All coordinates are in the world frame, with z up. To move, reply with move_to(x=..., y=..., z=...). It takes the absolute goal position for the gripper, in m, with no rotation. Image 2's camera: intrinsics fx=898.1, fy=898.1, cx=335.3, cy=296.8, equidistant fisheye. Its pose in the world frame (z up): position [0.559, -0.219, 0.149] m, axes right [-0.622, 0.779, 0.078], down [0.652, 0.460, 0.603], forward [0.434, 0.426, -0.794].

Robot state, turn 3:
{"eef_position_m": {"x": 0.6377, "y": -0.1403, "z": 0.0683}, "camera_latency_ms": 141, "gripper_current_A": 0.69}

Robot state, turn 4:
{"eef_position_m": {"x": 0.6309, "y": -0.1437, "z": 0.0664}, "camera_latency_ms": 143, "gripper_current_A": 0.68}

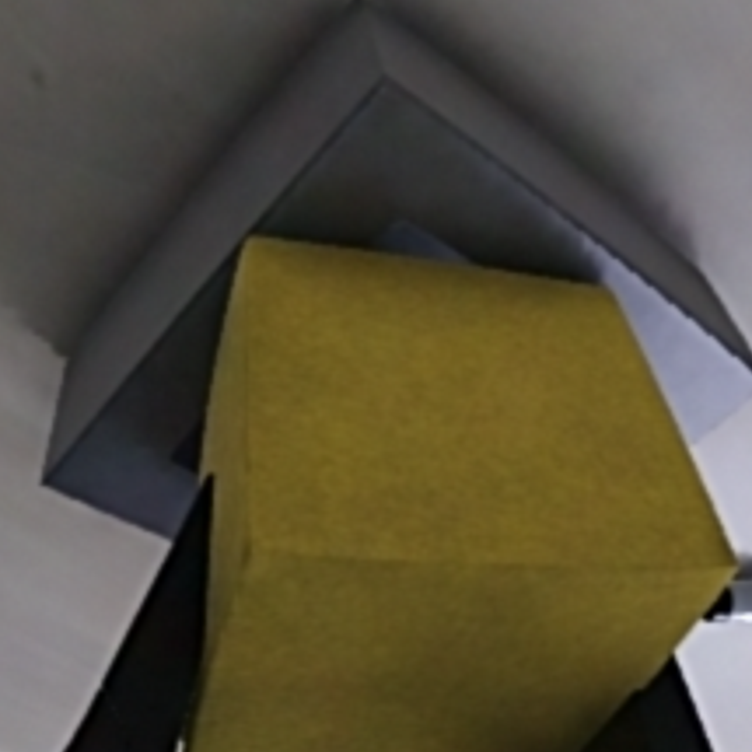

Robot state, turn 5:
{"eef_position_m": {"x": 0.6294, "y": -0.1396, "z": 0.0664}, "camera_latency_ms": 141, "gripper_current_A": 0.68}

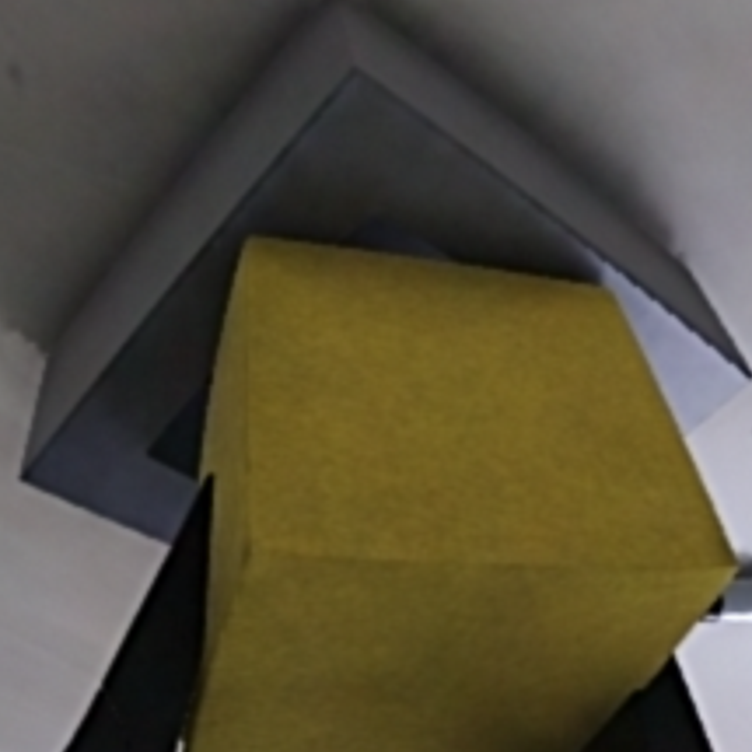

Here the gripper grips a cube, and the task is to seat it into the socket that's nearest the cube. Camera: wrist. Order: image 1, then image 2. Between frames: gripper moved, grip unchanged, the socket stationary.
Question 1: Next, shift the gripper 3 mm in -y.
move_to(x=0.6294, y=-0.1426, z=0.0664)

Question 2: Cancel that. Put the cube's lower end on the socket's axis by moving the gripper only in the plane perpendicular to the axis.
move_to(x=0.6340, y=-0.1346, z=0.0664)

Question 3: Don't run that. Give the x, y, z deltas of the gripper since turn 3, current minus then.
{"x": -0.0083, "y": 0.0007, "z": -0.0019}
